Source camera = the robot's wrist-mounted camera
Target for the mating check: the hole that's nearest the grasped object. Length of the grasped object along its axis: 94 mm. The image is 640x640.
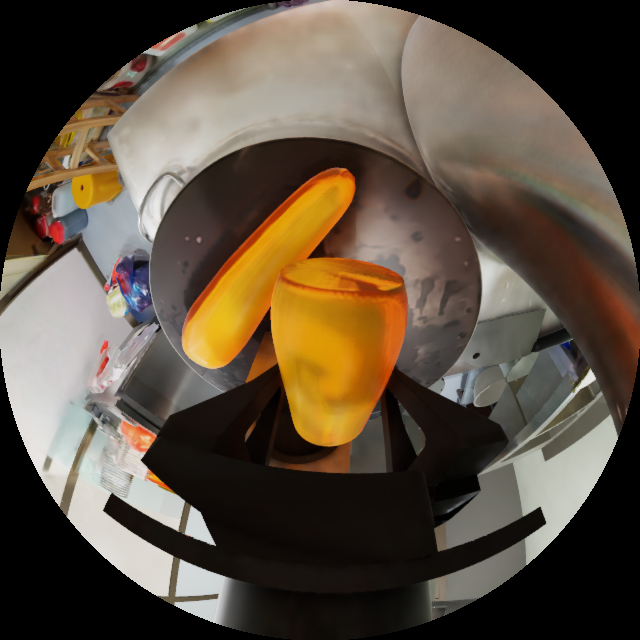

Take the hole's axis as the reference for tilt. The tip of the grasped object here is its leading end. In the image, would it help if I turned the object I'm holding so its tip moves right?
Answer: Yes

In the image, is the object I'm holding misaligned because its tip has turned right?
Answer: No

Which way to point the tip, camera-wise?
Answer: Away from the camera.

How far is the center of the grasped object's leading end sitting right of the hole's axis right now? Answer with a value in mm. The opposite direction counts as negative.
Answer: 19.3

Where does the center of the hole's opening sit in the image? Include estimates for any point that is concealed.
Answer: (300, 425)

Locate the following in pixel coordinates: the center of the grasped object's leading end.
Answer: (329, 418)

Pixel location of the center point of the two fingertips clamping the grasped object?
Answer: (334, 371)

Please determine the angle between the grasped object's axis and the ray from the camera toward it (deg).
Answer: 35°

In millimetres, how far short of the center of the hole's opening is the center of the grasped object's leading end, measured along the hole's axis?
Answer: 12.4 mm

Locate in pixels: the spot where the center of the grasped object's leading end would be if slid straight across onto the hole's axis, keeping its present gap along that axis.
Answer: (299, 417)

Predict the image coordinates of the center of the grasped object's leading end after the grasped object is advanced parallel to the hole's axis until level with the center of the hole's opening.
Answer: (328, 426)

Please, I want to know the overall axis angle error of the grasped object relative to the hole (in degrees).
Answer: 11°
